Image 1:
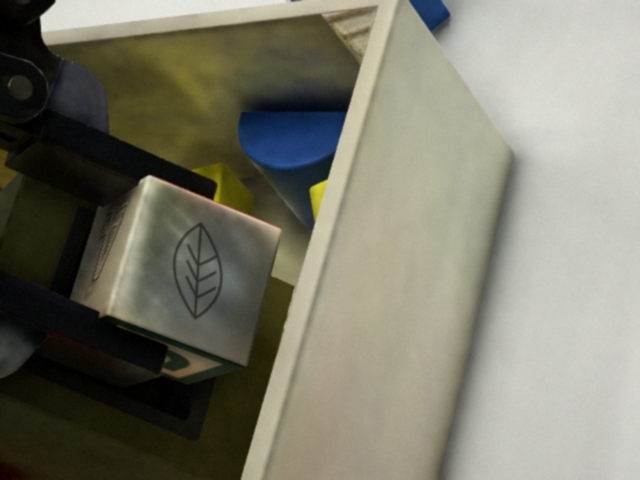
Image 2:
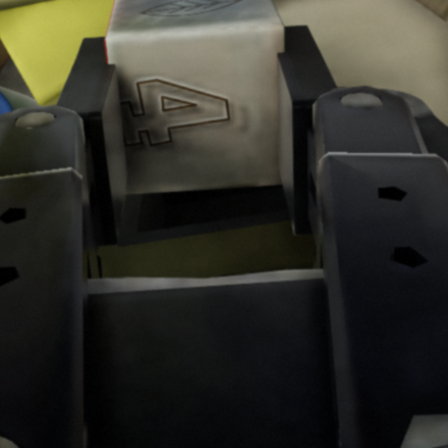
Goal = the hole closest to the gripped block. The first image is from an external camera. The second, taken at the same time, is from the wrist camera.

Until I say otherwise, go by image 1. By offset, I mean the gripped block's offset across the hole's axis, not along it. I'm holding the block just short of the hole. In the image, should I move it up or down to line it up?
down
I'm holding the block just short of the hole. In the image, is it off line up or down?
up
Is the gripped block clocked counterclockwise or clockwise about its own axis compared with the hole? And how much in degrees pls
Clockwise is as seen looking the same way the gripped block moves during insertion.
4° counterclockwise
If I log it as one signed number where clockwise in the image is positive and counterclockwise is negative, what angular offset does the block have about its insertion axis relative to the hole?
-4°
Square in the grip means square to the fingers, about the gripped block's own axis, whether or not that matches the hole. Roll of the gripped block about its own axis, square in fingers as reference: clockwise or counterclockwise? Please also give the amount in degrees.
1° counterclockwise
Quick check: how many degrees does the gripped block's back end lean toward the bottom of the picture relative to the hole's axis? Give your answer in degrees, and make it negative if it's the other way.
+9
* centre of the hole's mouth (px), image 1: [137, 322]
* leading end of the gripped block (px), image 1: [142, 295]
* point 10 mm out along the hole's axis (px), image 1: [156, 308]
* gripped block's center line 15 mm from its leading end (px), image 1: [170, 283]
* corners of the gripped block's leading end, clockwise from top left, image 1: [96, 204], [223, 254], [187, 386], [56, 338]
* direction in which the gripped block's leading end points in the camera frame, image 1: [-0.46, 0.19, 0.87]
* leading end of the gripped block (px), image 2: [200, 153]
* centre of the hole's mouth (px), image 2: [222, 173]
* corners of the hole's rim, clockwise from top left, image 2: [150, 147], [294, 122], [312, 205], [135, 233]
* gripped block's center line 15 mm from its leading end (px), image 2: [195, 81]
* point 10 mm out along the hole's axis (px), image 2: [212, 129]
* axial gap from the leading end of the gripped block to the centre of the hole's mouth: 6.6 mm
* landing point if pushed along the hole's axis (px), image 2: [207, 182]
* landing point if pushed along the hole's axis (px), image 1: [130, 305]
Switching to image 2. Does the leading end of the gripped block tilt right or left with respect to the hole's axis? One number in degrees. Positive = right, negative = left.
-9
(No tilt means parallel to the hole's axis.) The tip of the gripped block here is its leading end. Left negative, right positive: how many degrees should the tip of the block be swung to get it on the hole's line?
9°
